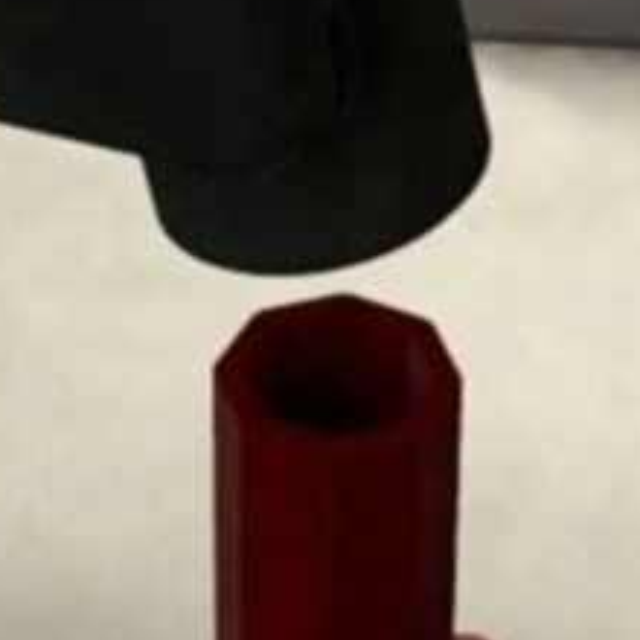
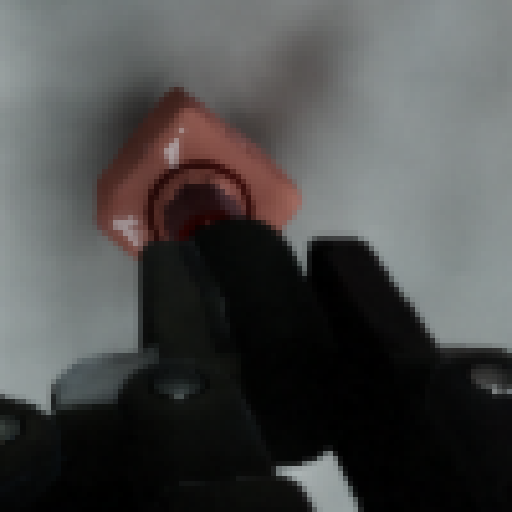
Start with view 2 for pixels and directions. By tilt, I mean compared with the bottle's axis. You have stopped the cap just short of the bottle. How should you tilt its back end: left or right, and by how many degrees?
Left, 4.0°

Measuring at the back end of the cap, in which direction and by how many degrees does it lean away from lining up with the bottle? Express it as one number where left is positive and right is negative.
-4.0°

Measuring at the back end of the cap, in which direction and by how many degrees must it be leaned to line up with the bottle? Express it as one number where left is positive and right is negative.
+4.0°

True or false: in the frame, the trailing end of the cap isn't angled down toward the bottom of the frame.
False

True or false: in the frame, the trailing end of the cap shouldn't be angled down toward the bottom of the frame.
True

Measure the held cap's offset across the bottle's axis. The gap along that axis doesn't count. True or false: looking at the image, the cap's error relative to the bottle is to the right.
True
